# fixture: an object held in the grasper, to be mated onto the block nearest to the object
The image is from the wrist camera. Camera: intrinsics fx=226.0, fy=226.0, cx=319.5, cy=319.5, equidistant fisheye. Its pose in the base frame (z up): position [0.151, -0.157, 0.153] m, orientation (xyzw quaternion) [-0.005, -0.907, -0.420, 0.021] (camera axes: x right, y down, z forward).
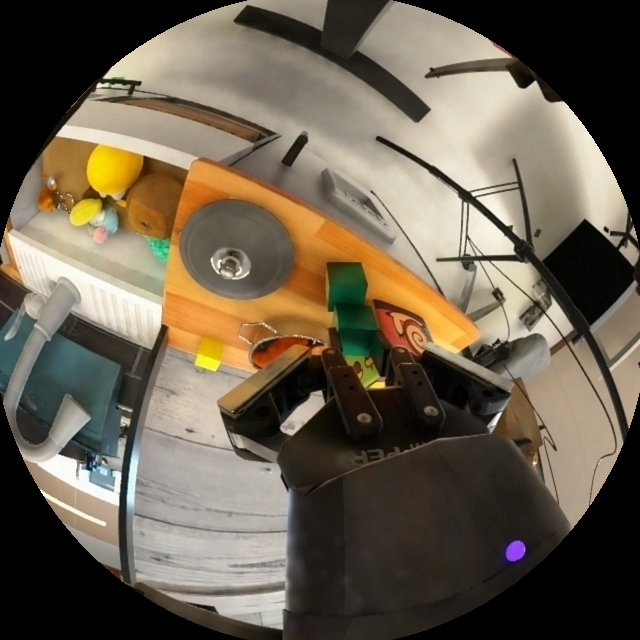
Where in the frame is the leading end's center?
[349, 317]
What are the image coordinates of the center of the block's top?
[347, 299]
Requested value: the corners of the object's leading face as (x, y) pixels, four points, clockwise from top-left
[335, 302], [371, 305], [362, 331], [329, 329]
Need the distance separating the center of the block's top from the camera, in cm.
17.5 cm
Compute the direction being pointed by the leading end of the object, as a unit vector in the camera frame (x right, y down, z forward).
[-0.03, -0.65, 0.76]
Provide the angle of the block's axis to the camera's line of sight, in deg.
45
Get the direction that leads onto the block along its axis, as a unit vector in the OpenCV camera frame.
[-0.04, -0.76, 0.65]
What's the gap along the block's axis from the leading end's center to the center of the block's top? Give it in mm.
3 mm
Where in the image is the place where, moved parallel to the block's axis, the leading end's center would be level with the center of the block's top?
[349, 314]
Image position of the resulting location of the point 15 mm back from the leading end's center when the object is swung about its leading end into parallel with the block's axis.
[352, 332]
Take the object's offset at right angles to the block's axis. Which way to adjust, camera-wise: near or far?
Near.
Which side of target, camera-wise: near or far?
Far.
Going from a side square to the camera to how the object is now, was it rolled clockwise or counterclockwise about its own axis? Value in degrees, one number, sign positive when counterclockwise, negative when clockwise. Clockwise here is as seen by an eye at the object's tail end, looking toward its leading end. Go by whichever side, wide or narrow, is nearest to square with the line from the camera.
-20
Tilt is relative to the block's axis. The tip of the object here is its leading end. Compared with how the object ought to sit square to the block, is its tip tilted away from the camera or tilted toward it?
Away from the camera
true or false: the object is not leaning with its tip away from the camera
false
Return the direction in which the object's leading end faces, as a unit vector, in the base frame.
[-0.02, 0.15, -0.99]
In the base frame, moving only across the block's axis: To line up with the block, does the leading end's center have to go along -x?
No
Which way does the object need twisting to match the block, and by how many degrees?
Counterclockwise, 7°
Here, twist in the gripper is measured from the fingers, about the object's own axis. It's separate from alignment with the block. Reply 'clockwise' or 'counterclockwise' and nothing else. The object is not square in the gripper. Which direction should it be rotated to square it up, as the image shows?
counterclockwise
